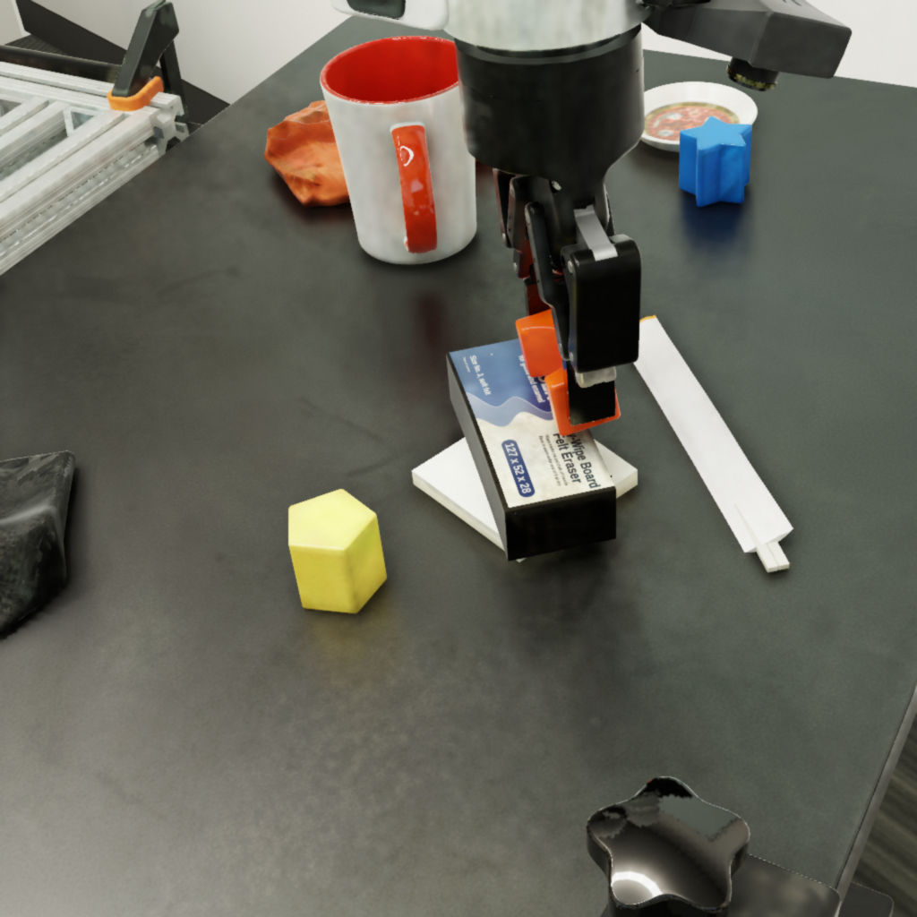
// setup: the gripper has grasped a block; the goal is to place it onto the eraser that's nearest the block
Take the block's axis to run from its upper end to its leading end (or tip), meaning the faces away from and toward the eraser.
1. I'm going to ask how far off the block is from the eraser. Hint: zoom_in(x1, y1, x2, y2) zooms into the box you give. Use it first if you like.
zoom_in(390, 200, 890, 700)
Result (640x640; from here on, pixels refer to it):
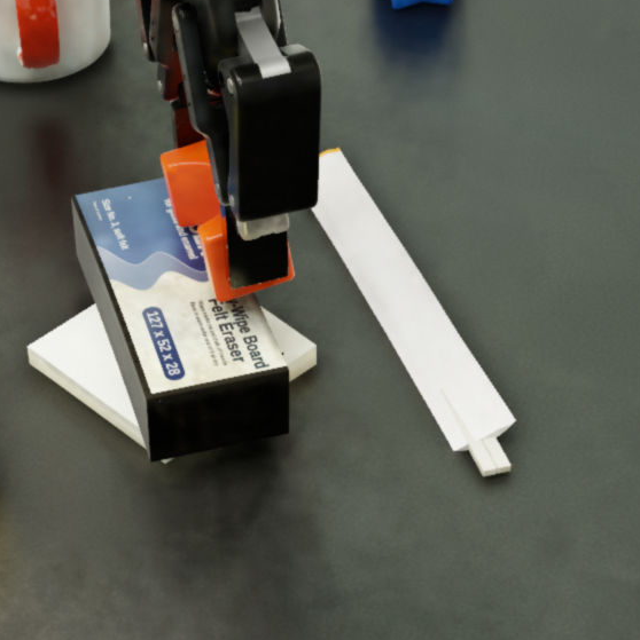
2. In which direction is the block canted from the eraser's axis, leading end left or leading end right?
Right
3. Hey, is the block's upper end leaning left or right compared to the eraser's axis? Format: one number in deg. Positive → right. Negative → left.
-8
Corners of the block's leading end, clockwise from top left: (173, 215), (245, 191), (296, 279), (218, 305)
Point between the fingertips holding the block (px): (233, 240)
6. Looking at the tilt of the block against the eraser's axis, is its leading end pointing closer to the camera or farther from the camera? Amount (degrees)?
0°
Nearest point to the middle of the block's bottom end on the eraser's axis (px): (174, 265)
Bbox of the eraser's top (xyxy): [72, 169, 293, 402]
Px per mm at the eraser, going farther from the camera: 1.7
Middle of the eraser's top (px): (175, 277)
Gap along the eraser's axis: 5.4 mm
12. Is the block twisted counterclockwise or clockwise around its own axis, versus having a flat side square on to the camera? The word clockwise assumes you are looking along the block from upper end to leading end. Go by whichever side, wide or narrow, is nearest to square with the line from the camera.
Counterclockwise
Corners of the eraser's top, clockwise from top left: (72, 194), (198, 169), (293, 371), (148, 402)
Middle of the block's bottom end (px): (232, 246)
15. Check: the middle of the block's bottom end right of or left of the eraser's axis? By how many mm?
Right, 21.8 mm
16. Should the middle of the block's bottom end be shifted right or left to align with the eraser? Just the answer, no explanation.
Left
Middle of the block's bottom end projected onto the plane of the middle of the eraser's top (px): (233, 258)
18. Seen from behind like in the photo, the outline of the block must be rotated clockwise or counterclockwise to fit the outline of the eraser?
clockwise
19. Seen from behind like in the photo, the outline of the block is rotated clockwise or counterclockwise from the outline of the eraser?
counterclockwise
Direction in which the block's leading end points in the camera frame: [0.22, 0.75, 0.62]
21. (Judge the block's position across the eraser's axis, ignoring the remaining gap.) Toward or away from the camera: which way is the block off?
Away from the camera
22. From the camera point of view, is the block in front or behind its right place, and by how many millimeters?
Behind, 9.1 mm
